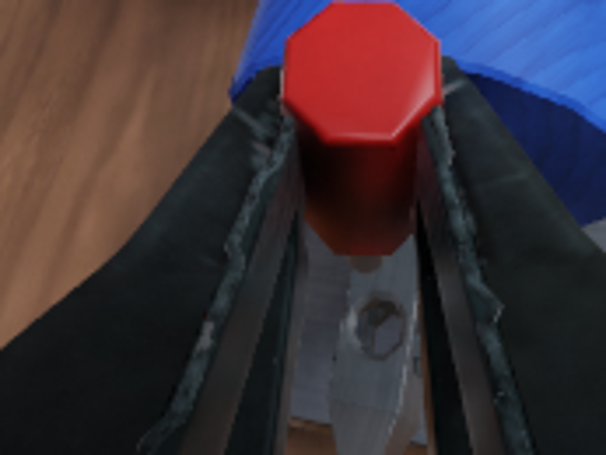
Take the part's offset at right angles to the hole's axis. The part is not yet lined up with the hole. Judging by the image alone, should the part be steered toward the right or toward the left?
Toward the left

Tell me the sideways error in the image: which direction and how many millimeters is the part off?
Right, 1.7 mm

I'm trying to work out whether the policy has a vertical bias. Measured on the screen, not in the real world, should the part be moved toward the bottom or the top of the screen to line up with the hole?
Bottom

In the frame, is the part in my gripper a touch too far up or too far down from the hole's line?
up

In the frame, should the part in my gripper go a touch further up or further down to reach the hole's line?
down

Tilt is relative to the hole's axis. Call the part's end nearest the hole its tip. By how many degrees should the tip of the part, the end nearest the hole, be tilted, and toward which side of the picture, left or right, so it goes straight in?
17° to the right
